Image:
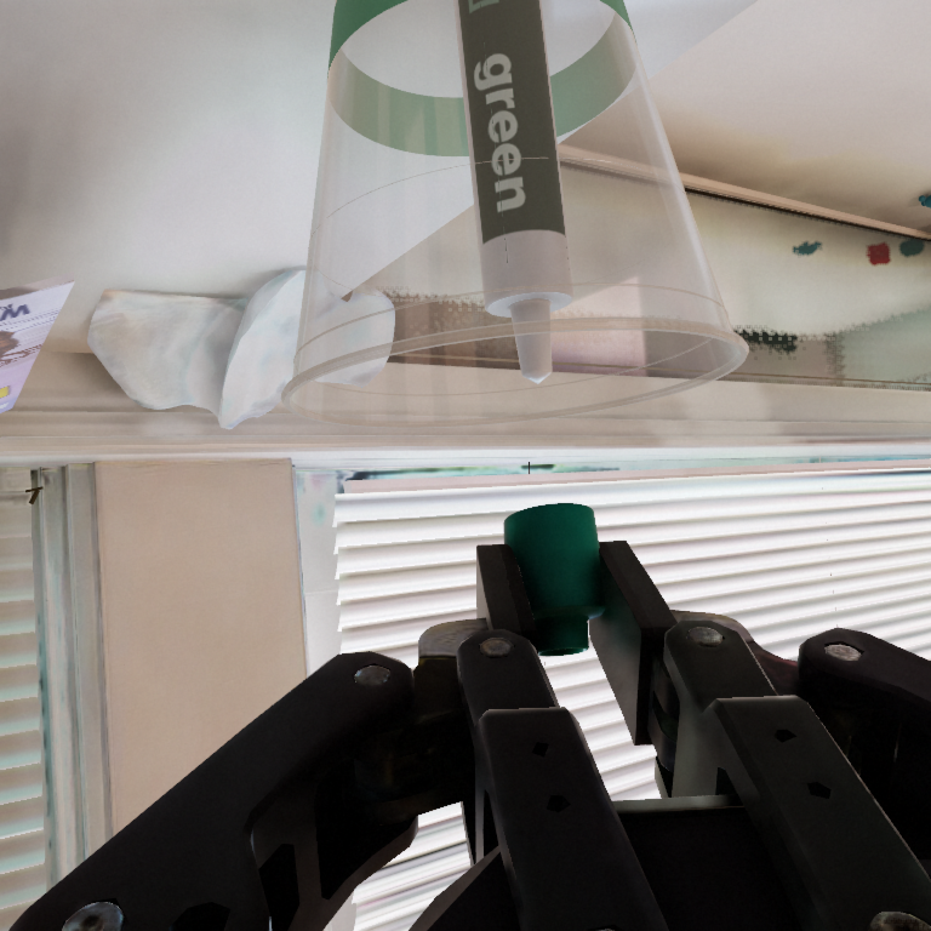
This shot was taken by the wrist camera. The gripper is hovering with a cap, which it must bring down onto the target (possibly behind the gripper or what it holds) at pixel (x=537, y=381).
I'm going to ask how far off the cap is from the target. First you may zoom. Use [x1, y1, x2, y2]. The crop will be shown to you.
[330, 270, 700, 640]
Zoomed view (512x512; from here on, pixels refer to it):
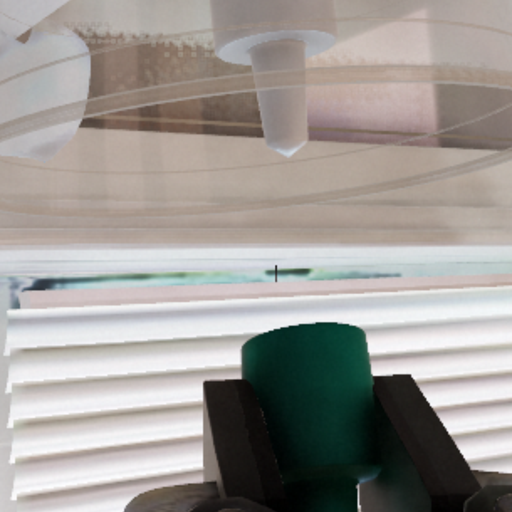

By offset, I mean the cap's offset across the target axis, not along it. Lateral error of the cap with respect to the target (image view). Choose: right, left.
Left

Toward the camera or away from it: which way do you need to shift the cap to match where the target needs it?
Toward

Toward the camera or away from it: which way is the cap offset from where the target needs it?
Away

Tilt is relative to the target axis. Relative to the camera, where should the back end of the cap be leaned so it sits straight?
Away from the camera

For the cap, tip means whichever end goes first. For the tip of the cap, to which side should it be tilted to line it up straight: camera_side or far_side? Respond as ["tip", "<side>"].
["tip", "camera_side"]
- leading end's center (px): x=302, y=339
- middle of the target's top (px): x=287, y=153
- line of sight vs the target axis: 79.1 degrees
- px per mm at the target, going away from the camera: 1.3
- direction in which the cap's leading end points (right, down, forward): [-0.06, -0.93, 0.36]
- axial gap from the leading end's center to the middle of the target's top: 26 mm
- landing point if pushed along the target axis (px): x=284, y=160
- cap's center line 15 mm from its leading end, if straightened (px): x=313, y=443
